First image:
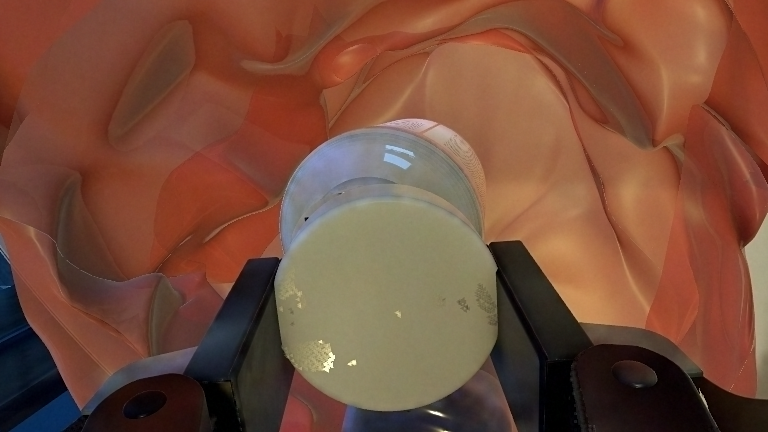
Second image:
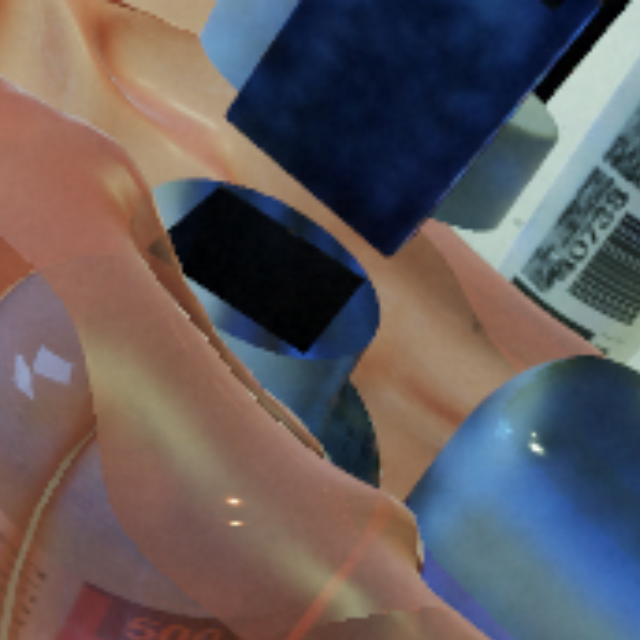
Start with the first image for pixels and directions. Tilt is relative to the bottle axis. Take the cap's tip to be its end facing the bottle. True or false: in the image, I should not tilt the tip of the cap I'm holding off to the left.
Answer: True
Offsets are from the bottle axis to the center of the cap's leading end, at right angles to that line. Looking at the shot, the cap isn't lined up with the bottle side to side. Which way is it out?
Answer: Right
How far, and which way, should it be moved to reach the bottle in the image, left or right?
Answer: 10.4 mm left
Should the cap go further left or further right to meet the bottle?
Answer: left
